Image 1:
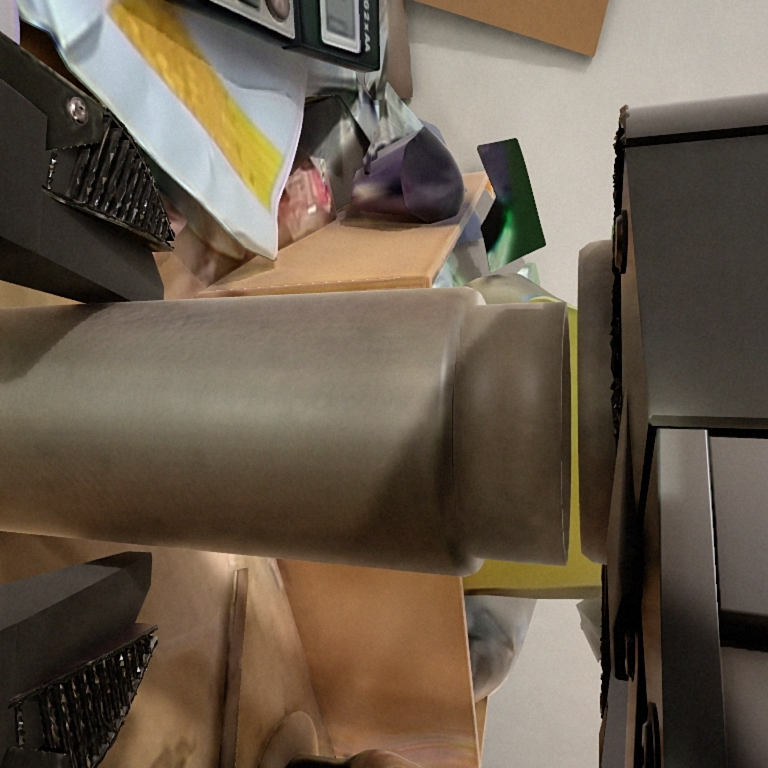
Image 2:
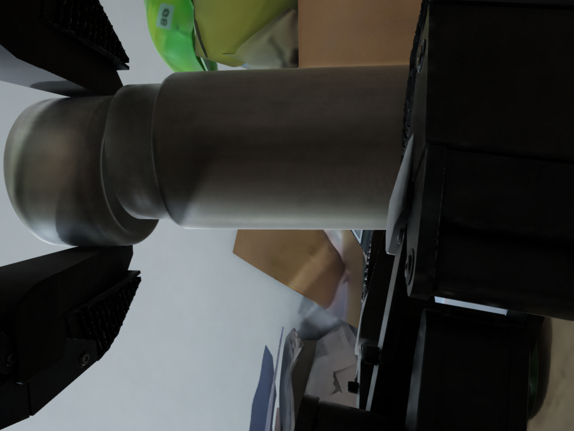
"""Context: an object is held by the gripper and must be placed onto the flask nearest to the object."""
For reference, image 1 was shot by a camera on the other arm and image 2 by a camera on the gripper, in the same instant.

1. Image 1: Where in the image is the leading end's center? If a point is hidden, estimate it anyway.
[581, 401]
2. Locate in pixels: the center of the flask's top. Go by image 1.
[567, 434]
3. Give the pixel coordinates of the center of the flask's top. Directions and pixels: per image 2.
[140, 153]
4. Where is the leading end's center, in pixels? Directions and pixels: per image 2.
[137, 171]
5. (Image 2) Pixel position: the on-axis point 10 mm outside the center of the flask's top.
[116, 154]
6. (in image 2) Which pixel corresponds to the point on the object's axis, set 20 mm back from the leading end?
[92, 172]
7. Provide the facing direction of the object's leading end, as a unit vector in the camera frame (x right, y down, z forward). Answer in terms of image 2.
[1.00, -0.01, -0.10]
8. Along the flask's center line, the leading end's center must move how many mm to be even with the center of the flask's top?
2.8 mm
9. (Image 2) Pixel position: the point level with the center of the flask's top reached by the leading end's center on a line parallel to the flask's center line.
[144, 171]
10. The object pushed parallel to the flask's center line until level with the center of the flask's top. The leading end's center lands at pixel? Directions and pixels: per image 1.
[566, 400]
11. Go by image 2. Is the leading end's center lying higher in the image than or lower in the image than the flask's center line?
lower
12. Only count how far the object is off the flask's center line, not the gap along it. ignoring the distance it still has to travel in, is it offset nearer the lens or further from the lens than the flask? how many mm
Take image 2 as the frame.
further from the lens, 2.6 mm
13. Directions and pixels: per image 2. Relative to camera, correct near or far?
Near
